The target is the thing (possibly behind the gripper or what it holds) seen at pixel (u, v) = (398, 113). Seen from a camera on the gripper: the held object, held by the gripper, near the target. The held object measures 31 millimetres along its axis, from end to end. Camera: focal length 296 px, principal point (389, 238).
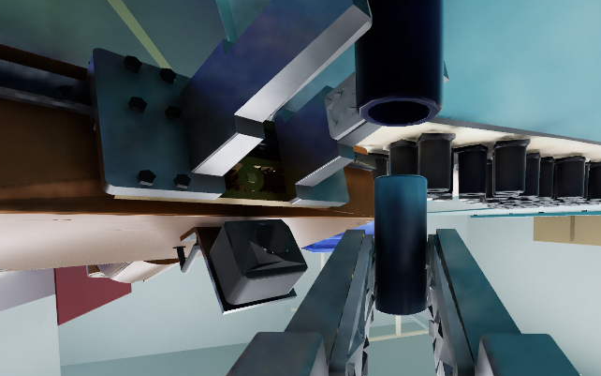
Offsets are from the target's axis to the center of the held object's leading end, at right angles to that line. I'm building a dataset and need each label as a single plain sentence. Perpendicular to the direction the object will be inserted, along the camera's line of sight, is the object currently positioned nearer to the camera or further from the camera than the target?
It is positioned further from the camera.
